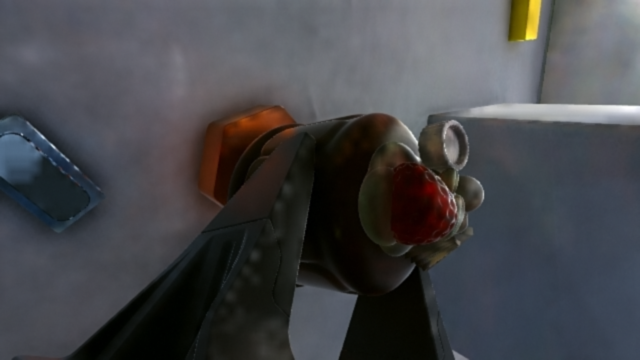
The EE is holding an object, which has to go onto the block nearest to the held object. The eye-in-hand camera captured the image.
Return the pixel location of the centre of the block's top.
(270, 168)
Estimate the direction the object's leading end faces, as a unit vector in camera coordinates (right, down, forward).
[-0.69, 0.06, 0.72]
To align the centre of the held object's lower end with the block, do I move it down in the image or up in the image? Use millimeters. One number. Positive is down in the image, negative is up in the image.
-9.4
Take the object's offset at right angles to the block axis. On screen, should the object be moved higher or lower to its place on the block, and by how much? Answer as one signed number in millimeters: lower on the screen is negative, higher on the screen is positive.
+9.4 mm
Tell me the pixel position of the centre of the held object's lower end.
(299, 203)
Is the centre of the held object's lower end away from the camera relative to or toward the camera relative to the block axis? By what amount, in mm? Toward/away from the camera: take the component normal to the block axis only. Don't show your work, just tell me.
8.6 mm away
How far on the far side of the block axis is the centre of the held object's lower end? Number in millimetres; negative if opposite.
+8.6
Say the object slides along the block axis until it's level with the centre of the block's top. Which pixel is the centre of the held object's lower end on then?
(278, 195)
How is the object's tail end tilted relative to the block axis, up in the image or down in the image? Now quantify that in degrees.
14° up
